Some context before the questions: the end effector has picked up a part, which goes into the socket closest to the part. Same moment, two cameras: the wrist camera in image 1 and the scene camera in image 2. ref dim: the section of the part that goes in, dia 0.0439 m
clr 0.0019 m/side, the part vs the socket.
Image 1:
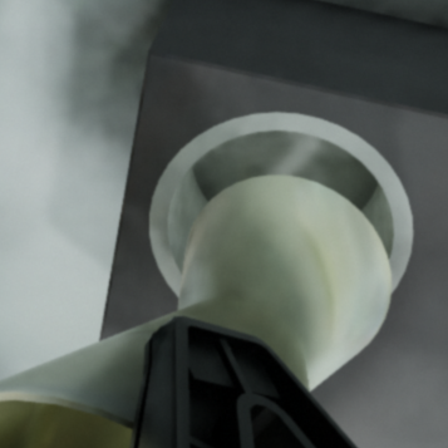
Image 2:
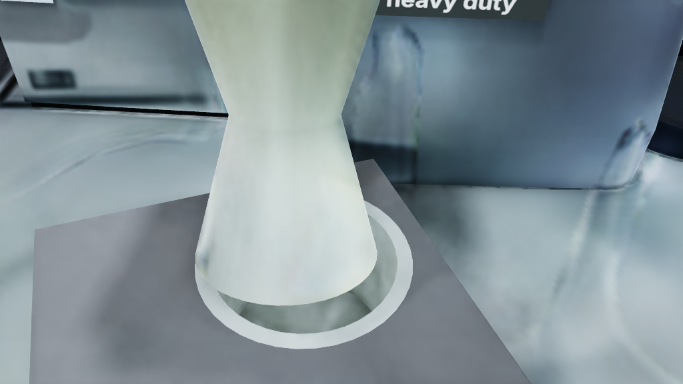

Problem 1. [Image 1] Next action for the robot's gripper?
Swing the part's rear end 12° right and 7° to the far side, pivoting on its leading end. Shift the part 1.8 mm left and 5.7 mm to the near side. Then guide it straight in.

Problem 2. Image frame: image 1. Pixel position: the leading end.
[285, 275]

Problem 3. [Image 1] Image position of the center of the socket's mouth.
[279, 233]

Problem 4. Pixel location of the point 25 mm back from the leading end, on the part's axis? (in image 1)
[253, 332]

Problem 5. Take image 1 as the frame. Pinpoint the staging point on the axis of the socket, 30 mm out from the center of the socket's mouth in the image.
[272, 316]

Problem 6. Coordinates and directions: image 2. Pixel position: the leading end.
[287, 249]

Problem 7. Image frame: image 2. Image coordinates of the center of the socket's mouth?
[305, 256]

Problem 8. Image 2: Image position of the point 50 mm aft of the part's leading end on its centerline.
[284, 42]

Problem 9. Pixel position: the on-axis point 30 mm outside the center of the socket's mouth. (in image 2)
[303, 164]

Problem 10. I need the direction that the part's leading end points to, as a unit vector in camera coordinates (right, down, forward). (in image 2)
[-0.03, 0.89, 0.45]

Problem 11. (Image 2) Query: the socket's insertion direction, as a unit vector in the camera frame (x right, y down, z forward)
[-0.03, 0.76, 0.64]

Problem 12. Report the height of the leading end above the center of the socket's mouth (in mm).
7.1 mm

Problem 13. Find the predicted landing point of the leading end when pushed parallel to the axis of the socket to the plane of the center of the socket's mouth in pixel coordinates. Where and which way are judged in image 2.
[288, 268]

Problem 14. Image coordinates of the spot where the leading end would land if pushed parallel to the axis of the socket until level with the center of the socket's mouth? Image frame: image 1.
[286, 257]
